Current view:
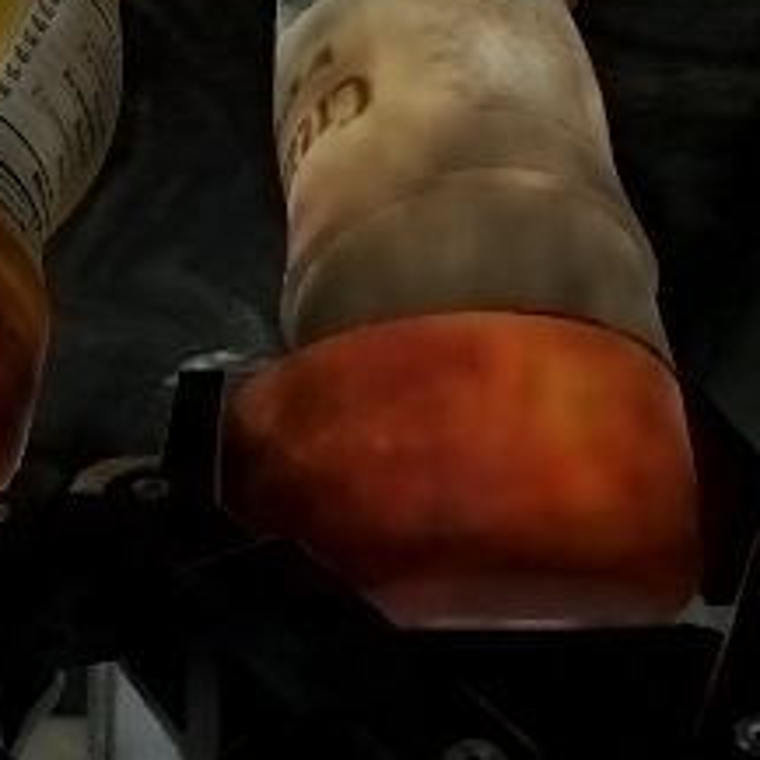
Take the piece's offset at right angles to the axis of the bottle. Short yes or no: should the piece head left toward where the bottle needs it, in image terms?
No

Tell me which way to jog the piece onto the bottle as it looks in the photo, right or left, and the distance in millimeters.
Right, 6.8 millimeters

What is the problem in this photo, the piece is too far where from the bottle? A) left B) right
A

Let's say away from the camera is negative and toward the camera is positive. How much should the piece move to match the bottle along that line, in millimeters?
-13.3 mm

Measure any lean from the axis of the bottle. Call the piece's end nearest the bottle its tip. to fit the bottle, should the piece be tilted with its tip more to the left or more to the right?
left

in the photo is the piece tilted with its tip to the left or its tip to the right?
right

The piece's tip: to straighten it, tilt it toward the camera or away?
Away, by 7°.

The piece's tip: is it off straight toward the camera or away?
Toward, by 7°.

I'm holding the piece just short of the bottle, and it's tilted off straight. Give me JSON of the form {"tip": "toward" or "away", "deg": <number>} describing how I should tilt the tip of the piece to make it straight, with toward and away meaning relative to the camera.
{"tip": "away", "deg": 7}
